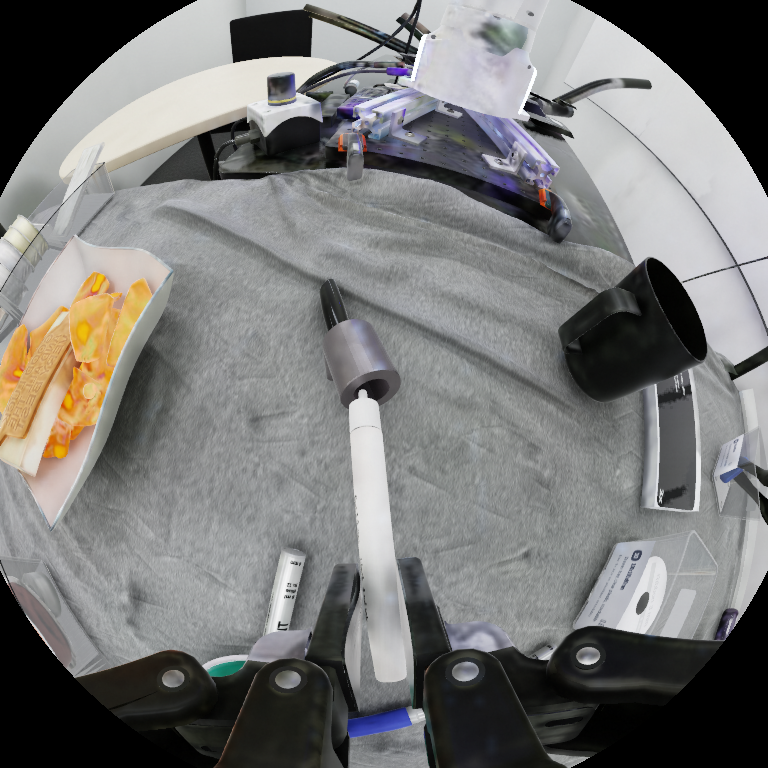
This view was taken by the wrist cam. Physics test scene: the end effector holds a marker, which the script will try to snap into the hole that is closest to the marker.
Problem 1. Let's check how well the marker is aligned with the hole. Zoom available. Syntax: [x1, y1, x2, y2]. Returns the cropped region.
[300, 340, 440, 480]
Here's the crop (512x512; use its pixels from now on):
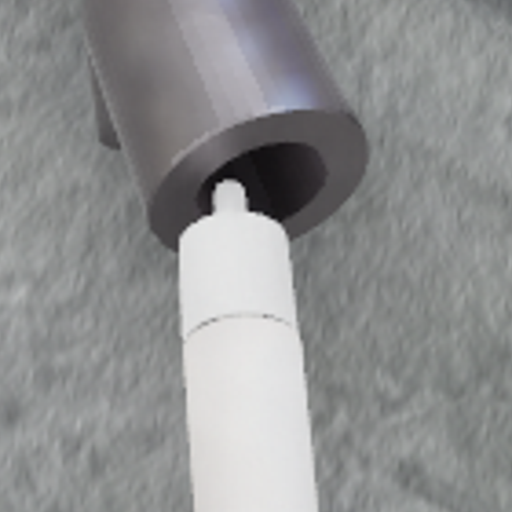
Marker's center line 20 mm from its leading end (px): (240, 332)
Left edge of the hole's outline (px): (195, 218)
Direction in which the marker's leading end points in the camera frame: [-0.10, -0.76, 0.65]
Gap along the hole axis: 1.7 mm
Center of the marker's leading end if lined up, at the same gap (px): (266, 200)
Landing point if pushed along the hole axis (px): (224, 172)
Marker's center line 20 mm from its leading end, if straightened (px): (290, 329)

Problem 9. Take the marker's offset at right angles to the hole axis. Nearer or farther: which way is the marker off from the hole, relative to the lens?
Nearer

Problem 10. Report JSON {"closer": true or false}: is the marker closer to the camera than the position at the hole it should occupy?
{"closer": true}

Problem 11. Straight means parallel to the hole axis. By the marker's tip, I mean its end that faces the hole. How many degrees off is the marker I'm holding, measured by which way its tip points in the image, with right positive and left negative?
14°

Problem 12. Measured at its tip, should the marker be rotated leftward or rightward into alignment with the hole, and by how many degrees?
Leftward, 14°

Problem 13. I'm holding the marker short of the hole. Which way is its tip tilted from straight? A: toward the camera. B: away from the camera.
B
